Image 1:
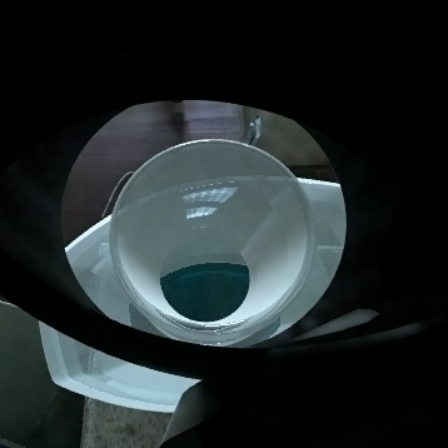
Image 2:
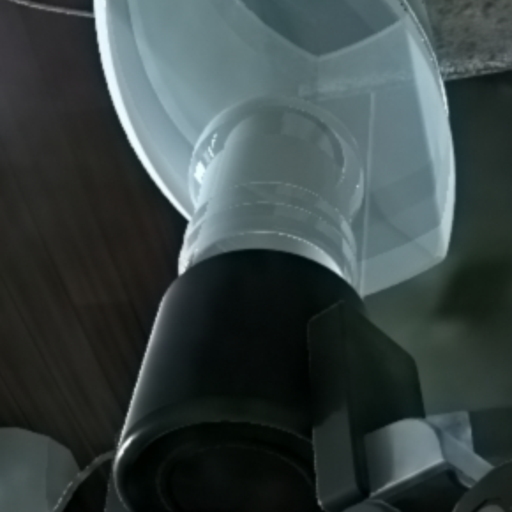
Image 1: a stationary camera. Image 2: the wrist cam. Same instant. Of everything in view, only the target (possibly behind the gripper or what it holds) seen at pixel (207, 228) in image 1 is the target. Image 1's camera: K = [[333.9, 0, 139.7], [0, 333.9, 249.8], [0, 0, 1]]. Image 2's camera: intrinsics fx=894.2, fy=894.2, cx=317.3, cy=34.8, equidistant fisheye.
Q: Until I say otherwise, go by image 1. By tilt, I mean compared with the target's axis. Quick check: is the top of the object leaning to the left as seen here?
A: No.

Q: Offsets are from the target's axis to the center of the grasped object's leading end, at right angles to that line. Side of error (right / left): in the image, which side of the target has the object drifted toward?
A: Left

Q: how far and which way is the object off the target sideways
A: 2 mm left
